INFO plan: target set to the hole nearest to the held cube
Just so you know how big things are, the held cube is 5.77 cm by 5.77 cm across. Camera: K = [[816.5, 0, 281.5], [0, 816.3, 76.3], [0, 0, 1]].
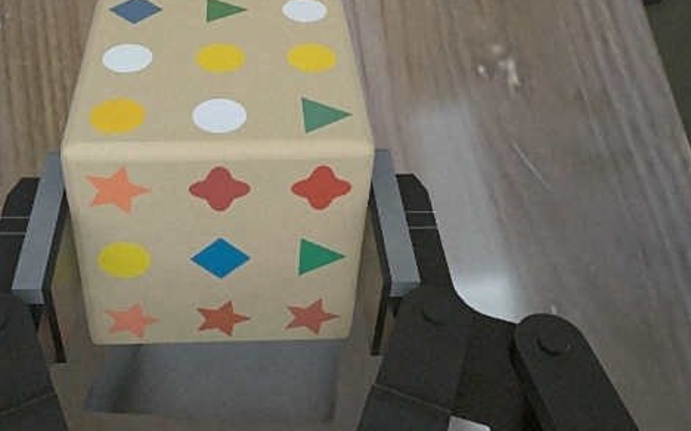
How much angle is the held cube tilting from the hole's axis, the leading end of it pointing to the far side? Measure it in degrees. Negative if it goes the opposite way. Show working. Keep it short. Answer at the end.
If it were straight, the held cube would be seen about 63° from end-on
It's seen about 42° from end-on
Its back end leans 63 - 42 = 21° to the near side, so its leading end points to the far side
Final answer: 21
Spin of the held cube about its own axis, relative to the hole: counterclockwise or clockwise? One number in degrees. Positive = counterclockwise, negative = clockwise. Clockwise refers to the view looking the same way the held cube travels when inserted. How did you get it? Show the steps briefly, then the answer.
Across its leading end, its midline runs from (107, 250) to (335, 246)
Matched to the hole, that would run from (111, 235) to (336, 260)
So it's rolled about 10° counterclockwise
Final answer: 10
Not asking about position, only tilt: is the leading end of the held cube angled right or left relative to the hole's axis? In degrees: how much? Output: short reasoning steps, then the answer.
Leading end at (222, 248)
50 mm back along its center line: (220, 87)
If it were straight, that would be at (212, 53)
The difference has a component of 6.0 px right
At about 4.5 px/mm, that's 6.0 / 4.5 = 1.3 mm
Its back end leans asin(1.3 / 50) = 1° that way, so its leading end points left
Final answer: 1° left
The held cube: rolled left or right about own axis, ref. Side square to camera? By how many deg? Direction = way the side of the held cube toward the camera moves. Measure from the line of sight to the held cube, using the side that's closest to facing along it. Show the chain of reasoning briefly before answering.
Across its leading end, its midline runs from (107, 250) to (335, 246)
Square to the camera, that would run from (107, 251) to (335, 245)
So it's rolled about 1° left
Final answer: 1° left
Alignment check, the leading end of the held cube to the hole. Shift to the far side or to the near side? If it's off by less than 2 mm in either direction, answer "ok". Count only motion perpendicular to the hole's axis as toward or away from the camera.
far side
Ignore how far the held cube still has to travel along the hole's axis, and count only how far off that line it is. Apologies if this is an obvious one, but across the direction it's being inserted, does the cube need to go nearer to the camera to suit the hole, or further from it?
further
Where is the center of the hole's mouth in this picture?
(226, 342)
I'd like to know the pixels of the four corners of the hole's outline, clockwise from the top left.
(147, 280), (344, 287), (333, 424), (78, 411)
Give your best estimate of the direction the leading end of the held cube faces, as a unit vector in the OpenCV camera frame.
[-0.04, 0.81, 0.59]
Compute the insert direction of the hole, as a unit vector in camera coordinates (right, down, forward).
[0.03, 0.96, 0.27]
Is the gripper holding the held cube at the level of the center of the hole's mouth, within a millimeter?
no
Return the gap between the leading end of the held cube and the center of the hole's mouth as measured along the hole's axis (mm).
28.7
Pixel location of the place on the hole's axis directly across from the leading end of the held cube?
(221, 242)
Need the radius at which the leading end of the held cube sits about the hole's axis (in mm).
2.9
